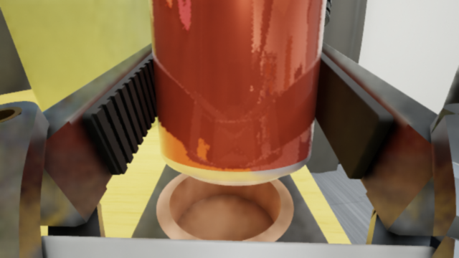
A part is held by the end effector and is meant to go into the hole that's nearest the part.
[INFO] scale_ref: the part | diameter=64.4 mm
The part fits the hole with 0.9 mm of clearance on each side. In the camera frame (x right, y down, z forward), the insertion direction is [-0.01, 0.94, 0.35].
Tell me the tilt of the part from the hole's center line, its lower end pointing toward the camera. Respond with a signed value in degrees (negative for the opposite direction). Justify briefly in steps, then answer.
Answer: If it were straight, the part would be seen about 61° from end-on
It's seen about 68° from end-on
Its back end leans 68 - 61 = 7° away from the camera, so its lower end points toward the camera
So: 7
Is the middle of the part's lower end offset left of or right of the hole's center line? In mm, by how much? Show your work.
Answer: Lower end at x=234, y=160, hole at x=225, y=195
Gap along the axis ≈ 35.4 mm
Pushed straight in, it lands at x=233, y=220
Its miss has a component of 8.4 px right
Scale that way ≈ 1.77 px/mm
Offset = 8.4 / 1.77 = 4.7 mm
So: 4.7 mm right
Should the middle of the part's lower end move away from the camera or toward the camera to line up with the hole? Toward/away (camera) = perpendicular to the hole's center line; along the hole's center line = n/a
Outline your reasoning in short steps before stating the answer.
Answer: Lower end at x=234, y=160, hole at x=225, y=195
Gap along the axis ≈ 35.4 mm
Pushed straight in, it lands at x=233, y=220
Its miss has a component of 24.8 px toward the camera
Scale that way ≈ 1.25 px/mm
Offset = 24.8 / 1.25 = 19.8 mm
So: Away
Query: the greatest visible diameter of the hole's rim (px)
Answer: 112
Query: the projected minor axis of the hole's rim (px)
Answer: 75
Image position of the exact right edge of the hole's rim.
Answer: x=279, y=196
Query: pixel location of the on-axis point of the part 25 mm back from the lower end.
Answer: x=235, y=106
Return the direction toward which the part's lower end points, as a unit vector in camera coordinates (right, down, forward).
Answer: [-0.01, 0.97, 0.23]
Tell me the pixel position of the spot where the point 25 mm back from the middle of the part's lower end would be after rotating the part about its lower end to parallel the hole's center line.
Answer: x=235, y=108
